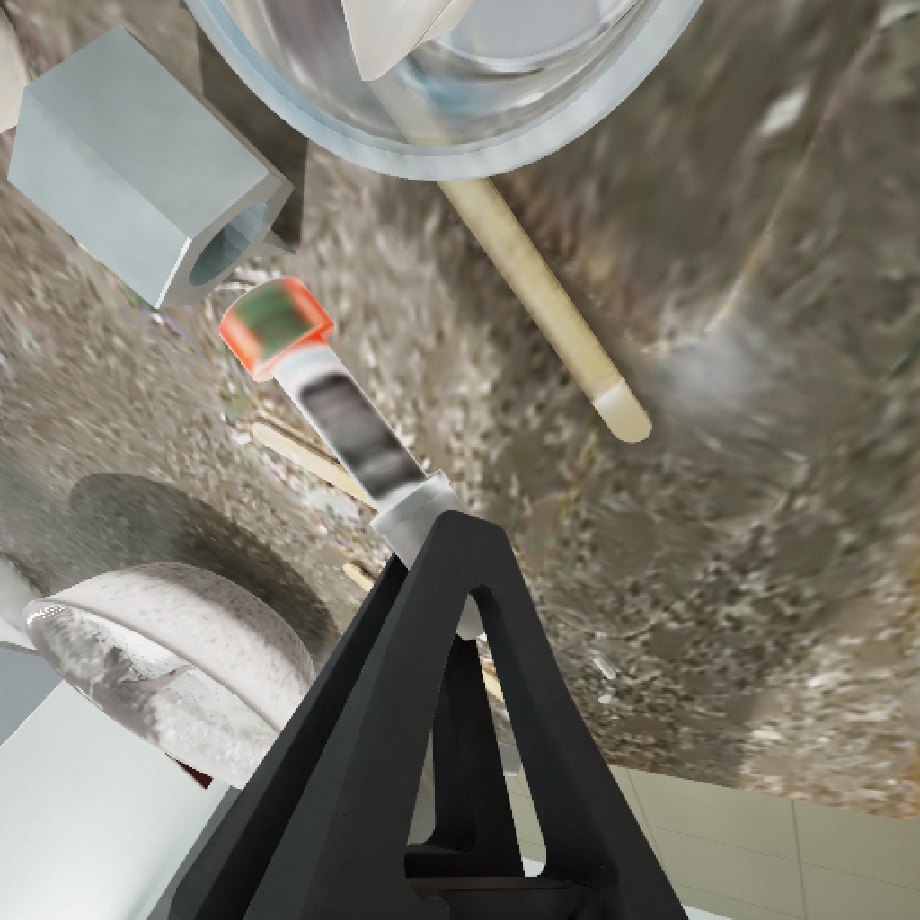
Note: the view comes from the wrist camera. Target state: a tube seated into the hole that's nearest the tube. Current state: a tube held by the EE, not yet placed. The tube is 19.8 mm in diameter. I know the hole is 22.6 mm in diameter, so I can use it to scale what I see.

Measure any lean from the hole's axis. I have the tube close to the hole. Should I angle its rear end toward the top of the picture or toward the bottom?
Top

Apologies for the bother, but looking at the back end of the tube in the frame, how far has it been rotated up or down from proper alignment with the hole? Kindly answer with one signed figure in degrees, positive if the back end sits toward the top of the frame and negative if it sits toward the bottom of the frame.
-10°

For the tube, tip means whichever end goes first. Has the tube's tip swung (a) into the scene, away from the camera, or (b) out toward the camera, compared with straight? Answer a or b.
a

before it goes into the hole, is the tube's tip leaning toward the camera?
no

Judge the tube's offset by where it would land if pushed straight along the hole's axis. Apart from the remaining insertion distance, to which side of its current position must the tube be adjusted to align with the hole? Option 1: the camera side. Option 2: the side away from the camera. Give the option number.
2

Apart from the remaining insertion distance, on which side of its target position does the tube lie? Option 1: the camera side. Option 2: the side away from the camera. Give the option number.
1

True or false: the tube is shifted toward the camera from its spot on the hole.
True

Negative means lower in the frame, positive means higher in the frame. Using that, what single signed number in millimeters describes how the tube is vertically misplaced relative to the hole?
-4.8 mm

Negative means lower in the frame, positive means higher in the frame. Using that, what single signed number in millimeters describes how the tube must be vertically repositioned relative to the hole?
+4.8 mm

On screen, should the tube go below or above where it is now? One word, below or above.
above
